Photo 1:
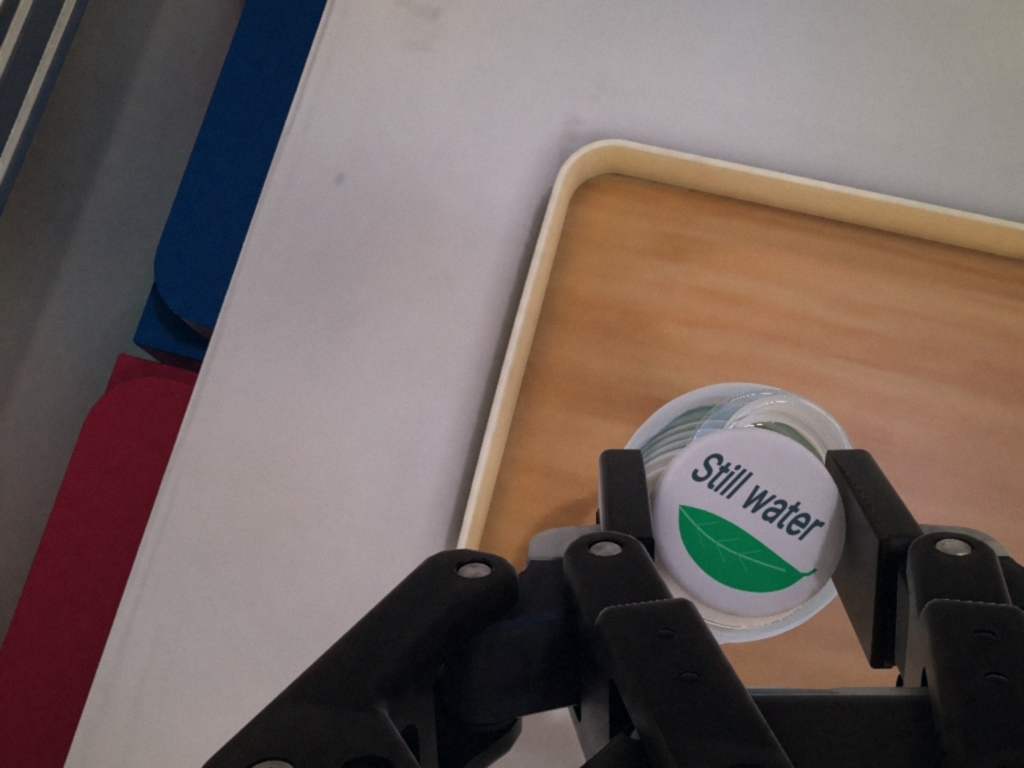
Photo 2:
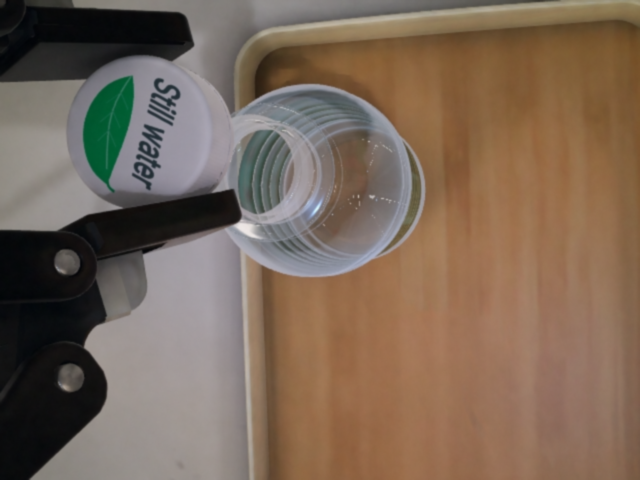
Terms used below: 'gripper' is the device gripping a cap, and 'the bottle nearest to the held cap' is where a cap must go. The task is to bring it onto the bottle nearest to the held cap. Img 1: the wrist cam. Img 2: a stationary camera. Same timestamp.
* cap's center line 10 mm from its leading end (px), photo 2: (146, 134)
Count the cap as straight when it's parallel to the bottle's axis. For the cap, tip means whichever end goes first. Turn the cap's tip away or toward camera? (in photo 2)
toward
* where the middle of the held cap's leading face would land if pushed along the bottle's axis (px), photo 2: (178, 143)
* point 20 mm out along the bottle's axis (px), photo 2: (219, 163)
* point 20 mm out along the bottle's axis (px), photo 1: (804, 441)
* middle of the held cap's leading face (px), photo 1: (736, 533)
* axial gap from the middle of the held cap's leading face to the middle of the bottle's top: 9.3 mm
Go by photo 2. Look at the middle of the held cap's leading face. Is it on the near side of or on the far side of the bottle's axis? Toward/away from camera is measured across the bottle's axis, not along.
far side
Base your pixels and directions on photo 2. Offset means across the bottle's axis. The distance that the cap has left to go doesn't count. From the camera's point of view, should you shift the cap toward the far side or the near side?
The near side
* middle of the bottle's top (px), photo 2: (247, 168)
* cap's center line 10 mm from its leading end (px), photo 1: (744, 524)
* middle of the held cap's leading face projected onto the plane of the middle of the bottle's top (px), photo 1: (729, 539)
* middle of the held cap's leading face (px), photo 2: (163, 139)
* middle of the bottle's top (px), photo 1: (784, 461)
